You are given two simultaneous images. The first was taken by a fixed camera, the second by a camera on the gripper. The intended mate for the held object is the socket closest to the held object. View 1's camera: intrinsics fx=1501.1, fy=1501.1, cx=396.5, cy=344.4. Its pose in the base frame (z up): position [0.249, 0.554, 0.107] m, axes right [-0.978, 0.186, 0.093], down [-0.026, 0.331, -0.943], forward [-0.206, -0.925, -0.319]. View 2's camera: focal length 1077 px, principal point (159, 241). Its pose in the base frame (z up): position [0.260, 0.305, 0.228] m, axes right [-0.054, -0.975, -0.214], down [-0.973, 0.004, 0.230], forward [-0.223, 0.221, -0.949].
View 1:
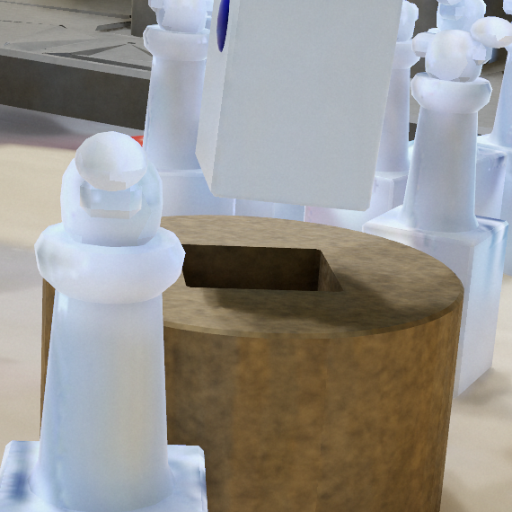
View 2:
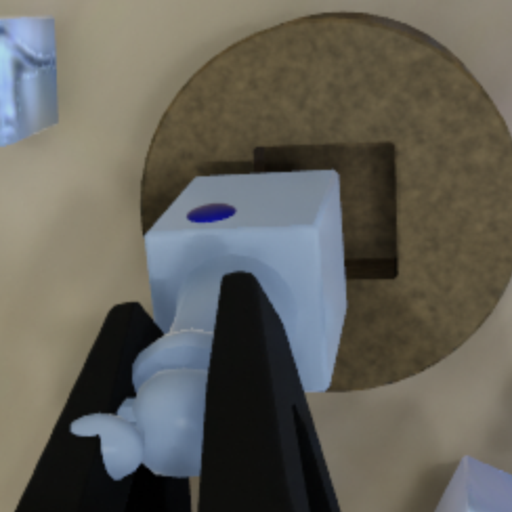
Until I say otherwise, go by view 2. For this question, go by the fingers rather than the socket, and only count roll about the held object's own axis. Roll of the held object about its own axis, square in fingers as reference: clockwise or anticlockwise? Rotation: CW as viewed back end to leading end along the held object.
Clockwise
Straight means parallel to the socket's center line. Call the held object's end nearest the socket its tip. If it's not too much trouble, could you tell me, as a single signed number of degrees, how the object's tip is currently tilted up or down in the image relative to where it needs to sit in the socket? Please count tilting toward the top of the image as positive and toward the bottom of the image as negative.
+4°
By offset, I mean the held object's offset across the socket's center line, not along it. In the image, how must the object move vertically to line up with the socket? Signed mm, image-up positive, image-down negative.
+2 mm
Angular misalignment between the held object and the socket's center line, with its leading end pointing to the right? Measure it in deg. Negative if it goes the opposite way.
+1
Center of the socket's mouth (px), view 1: (257, 267)
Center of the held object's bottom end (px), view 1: (279, 184)
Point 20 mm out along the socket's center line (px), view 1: (265, 146)
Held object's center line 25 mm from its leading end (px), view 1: (301, 22)
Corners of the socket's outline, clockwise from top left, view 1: (175, 243), (320, 249), (344, 291), (186, 287)
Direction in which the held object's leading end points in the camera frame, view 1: [-0.16, 0.93, 0.33]
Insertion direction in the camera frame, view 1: [-0.09, 0.94, 0.32]
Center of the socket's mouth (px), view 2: (325, 213)
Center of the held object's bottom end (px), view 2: (270, 242)
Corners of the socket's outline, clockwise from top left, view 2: (252, 146), (395, 141), (398, 279), (259, 280)
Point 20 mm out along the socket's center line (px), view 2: (316, 238)
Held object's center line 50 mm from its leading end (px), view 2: (212, 362)
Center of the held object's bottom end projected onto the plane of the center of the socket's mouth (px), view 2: (280, 222)
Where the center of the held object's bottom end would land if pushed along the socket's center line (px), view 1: (272, 281)
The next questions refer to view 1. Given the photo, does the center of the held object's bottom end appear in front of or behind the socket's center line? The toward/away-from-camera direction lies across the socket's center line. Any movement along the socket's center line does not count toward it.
In front
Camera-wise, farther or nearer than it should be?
Nearer
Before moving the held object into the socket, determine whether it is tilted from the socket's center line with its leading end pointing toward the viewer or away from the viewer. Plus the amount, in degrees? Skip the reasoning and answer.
Away, 1 degree
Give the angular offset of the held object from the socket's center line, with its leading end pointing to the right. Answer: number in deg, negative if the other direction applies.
-4
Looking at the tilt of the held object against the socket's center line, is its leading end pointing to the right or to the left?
Left
